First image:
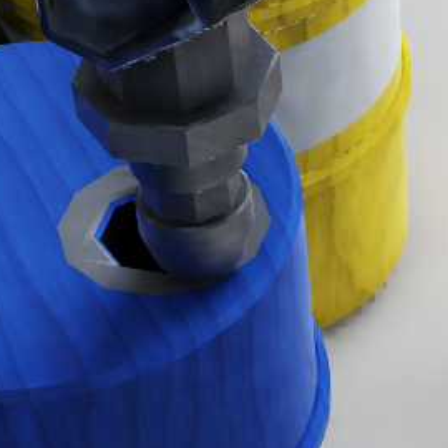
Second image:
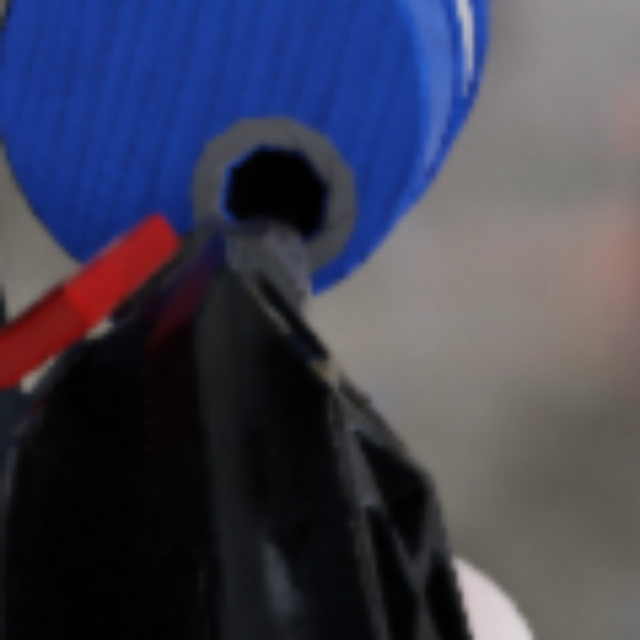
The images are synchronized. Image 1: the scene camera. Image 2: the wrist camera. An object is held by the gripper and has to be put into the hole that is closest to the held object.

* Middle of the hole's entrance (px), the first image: (164, 223)
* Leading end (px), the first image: (200, 250)
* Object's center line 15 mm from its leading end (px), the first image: (184, 137)
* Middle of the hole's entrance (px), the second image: (273, 199)
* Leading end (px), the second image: (270, 254)
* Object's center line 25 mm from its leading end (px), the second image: (218, 313)
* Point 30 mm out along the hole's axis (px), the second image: (211, 266)
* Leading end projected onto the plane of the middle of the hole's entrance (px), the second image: (272, 251)
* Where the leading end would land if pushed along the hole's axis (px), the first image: (201, 258)
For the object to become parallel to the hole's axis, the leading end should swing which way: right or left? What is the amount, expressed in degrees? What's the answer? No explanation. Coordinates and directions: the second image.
1° left
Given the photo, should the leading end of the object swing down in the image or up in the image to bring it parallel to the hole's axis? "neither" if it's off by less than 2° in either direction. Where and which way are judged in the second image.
neither
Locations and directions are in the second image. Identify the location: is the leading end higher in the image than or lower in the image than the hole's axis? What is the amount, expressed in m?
0.007 m lower
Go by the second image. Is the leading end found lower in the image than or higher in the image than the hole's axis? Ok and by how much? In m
0.007 m lower
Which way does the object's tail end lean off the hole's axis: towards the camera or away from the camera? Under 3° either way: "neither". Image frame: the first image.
neither
